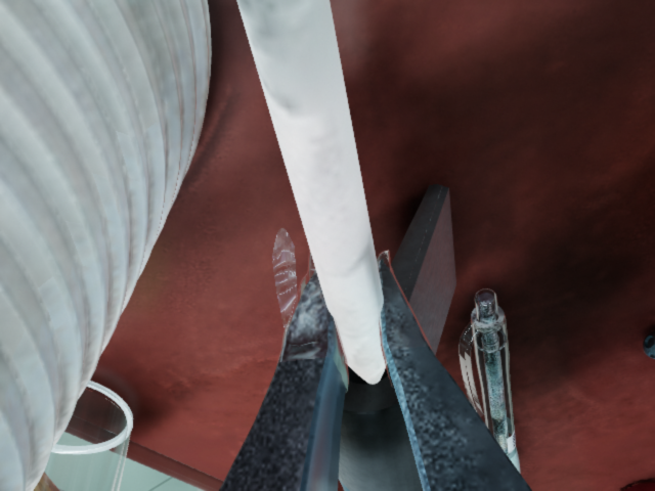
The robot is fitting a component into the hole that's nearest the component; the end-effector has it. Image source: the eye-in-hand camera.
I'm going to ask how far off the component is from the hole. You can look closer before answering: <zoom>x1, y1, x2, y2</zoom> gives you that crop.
<zoom>230, 221, 500, 491</zoom>
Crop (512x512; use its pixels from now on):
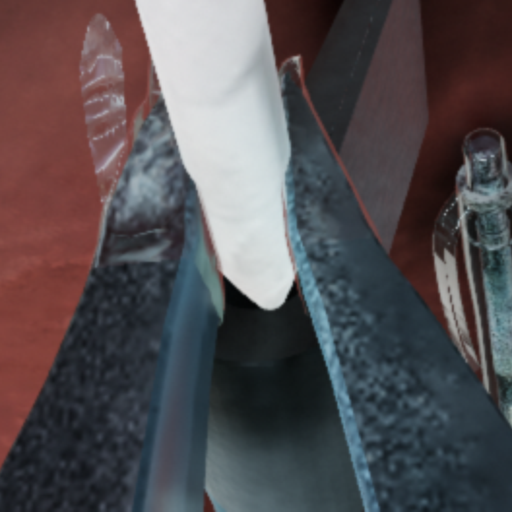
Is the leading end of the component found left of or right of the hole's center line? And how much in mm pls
Right, 0.5 mm
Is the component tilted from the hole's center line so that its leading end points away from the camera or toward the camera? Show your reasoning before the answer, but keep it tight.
If it were straight, the component would be seen about 36° from end-on
It's seen about 28° from end-on
Its tail end leans 36 - 28 = 8° toward the camera, so its leading end points away from the camera
Final answer: Away
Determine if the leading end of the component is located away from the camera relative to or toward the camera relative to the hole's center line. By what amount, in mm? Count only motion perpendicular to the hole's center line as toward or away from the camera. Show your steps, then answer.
Leading end at (270, 294), hole at (258, 261)
Gap along the axis ≈ 2.4 mm
Pushed straight in, it lands at (272, 307)
Its miss has a component of 48.5 px toward the camera
Scale that way ≈ 7.48 px/mm
Offset = 48.5 / 7.48 = 6.5 mm
Final answer: Toward, 6.5 mm
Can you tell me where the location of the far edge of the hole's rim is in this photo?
(248, 217)
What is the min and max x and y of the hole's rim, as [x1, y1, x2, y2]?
[201, 215, 315, 309]
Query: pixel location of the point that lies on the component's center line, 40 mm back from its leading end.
(218, 77)
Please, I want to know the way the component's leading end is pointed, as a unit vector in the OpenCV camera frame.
[0.15, 0.59, 0.79]
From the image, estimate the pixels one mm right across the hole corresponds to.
9.1
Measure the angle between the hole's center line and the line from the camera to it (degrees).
37 degrees
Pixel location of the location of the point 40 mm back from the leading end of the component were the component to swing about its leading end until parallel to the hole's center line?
(212, 25)
